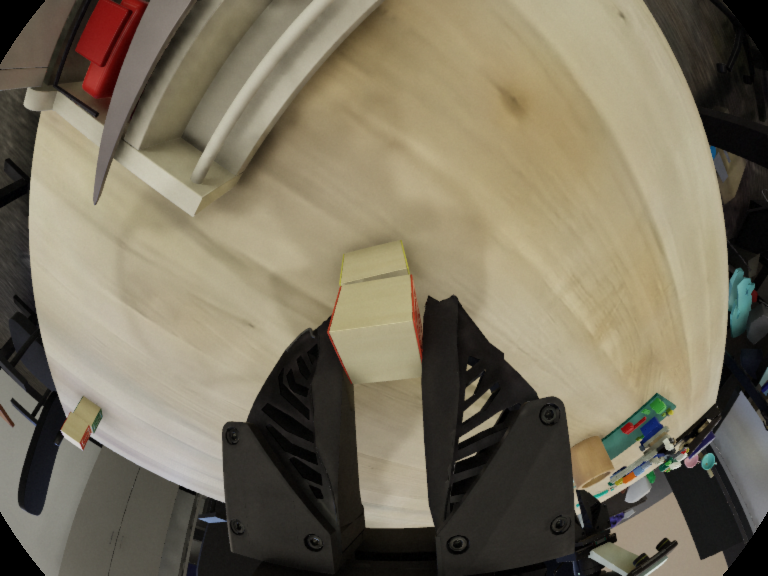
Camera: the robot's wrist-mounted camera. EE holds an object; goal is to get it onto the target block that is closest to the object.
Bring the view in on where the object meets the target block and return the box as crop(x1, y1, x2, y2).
crop(280, 190, 450, 360)
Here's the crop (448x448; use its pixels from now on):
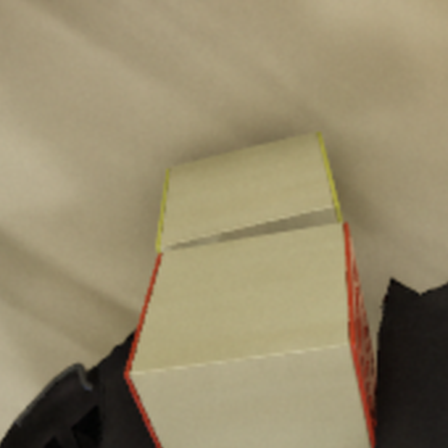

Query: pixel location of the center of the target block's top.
[267, 298]

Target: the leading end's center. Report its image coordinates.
[271, 309]

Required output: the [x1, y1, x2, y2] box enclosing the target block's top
[154, 203, 370, 379]

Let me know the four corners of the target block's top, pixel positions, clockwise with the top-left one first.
[154, 247], [339, 203], [370, 343], [205, 379]

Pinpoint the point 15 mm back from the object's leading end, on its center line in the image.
[267, 371]

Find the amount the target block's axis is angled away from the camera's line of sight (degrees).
36

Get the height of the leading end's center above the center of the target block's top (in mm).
4

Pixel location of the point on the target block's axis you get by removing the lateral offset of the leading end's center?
[268, 311]

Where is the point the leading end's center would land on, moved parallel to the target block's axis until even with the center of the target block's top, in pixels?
[270, 296]

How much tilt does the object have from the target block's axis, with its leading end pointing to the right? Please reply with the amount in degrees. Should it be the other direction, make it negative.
6

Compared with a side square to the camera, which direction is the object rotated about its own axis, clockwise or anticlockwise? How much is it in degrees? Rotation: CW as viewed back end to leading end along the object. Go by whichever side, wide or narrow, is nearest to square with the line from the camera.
16 degrees anticlockwise
